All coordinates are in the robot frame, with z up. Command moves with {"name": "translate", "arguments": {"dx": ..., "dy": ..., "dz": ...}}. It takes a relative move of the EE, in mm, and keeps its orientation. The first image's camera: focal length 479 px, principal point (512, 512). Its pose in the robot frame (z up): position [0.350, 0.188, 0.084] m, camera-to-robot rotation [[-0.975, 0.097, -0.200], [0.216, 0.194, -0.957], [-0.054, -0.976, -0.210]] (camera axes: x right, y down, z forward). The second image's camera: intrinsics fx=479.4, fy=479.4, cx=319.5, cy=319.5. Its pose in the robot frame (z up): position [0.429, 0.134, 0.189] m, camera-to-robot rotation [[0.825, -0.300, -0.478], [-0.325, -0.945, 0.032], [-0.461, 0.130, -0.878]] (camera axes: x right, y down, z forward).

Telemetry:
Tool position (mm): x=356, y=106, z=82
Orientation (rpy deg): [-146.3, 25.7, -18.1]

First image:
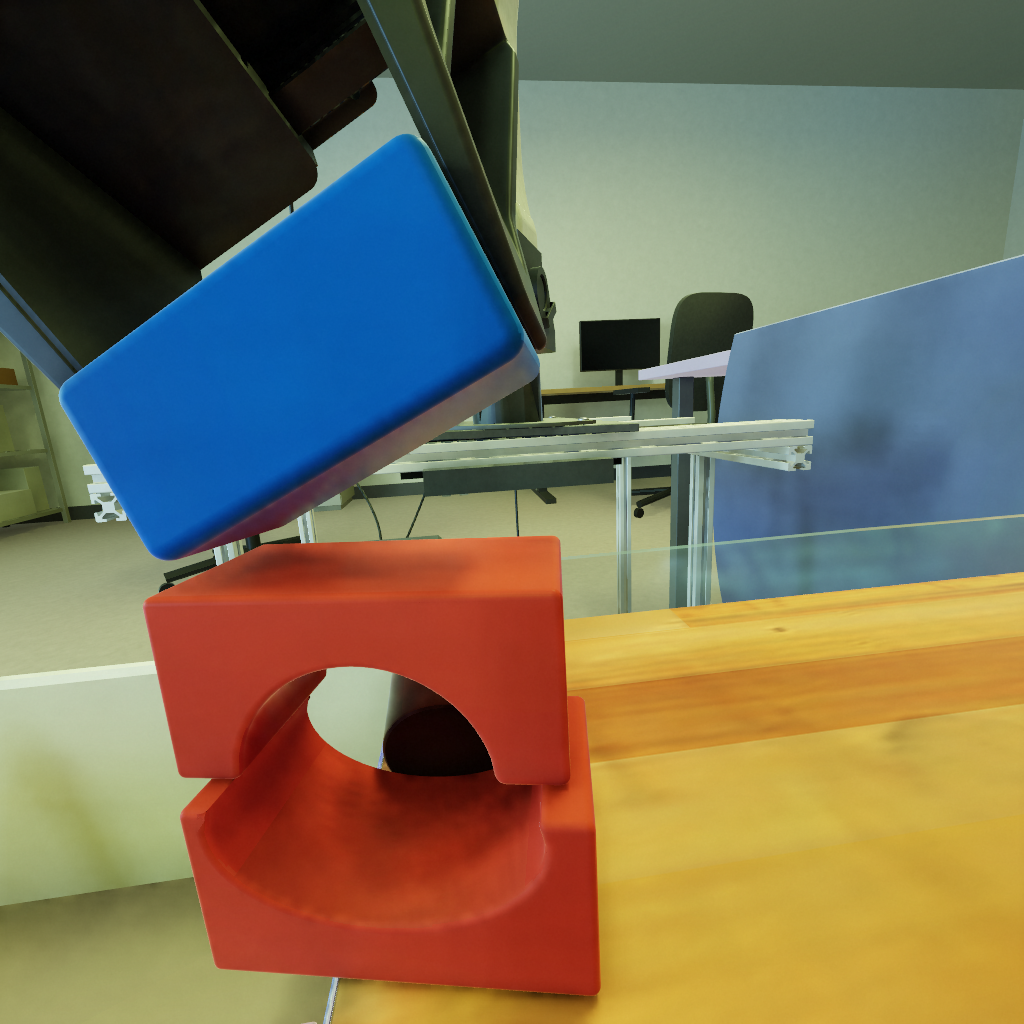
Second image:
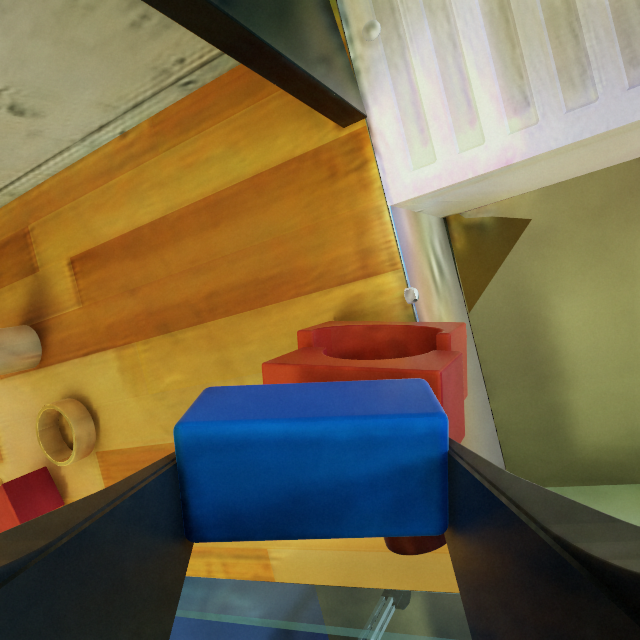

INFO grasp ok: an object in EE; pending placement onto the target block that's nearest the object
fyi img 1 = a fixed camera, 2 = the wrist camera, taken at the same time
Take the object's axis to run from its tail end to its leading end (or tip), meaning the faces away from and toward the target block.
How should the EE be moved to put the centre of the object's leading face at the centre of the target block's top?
{"name": "translate", "arguments": {"dx": 1, "dy": 0, "dz": -16}}
